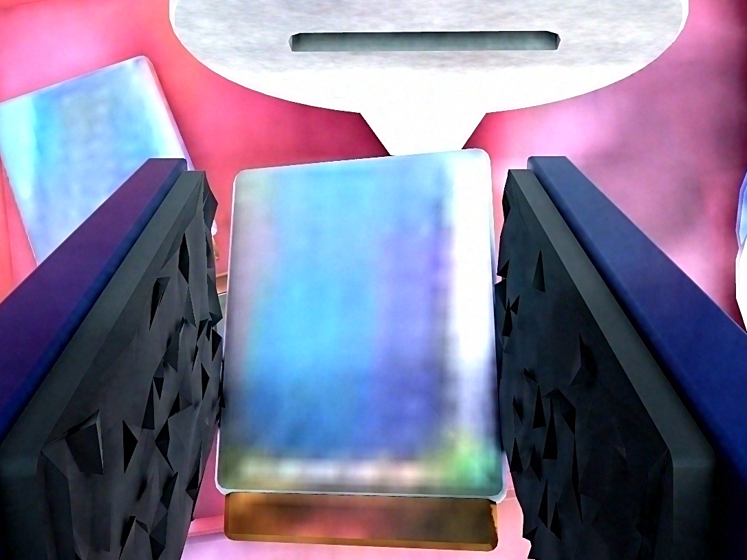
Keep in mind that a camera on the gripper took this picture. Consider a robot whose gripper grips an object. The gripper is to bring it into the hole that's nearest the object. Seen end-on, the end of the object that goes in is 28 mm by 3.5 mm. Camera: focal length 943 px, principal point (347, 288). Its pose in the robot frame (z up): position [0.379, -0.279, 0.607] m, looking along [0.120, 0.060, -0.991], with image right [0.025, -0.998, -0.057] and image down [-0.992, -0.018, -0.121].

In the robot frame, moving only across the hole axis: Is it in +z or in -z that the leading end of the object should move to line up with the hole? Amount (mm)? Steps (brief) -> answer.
Move right ≈ 6.4 mm, along [0.00, -1.00, -0.02]
Move away from the camera ≈ 2.4 mm, along [0.00, 0.02, -1.00]
z: 6.4 × -0.02 + 2.4 × -1.0 = -2.5 mm
Final answer: -z, 2.5 mm
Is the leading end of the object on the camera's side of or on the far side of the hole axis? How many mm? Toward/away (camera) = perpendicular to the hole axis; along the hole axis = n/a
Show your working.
Leading end at (362, 155), hole at (422, 41)
Gap along the axis ≈ 13.8 mm
Pushed straight in, it lands at (365, 32)
Its miss has a component of 8.5 px towards the camera
Scale that way ≈ 3.5 px/mm
Offset = 8.5 / 3.5 = 2.4 mm
Final answer: camera's side, 2.4 mm
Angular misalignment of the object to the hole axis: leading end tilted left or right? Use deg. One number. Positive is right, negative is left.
-2
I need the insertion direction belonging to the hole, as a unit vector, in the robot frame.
[1.00, 0.00, 0.00]
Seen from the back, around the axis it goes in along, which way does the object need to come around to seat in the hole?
Clockwise
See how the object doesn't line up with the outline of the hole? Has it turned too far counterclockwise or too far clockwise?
counterclockwise
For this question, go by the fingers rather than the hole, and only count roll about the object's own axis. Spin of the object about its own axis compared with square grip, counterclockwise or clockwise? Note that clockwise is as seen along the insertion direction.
counterclockwise
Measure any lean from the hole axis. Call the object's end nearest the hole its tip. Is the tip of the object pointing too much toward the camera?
No
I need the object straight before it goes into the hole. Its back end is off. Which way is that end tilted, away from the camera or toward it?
Toward the camera.
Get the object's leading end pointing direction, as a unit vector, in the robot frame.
[0.98, 0.03, -0.19]
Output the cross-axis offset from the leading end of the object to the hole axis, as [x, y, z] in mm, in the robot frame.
[0.0, -6.3, -2.5]
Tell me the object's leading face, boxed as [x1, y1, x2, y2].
[241, 142, 489, 168]
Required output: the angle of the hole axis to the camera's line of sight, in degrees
68°
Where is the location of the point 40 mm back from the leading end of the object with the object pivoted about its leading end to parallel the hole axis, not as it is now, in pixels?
(353, 537)
